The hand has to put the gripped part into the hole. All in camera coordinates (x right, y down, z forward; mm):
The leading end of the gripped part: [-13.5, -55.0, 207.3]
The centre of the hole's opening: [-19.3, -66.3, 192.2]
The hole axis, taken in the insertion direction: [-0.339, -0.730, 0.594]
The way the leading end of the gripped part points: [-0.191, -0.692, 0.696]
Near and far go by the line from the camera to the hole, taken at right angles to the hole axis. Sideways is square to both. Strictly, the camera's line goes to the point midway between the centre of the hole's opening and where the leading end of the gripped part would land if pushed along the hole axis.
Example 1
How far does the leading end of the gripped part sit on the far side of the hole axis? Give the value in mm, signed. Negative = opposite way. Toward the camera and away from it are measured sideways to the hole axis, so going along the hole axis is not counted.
19.6
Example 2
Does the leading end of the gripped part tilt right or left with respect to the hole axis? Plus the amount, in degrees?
6 degrees right
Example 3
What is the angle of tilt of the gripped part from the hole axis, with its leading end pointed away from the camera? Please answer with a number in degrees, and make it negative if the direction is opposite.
9
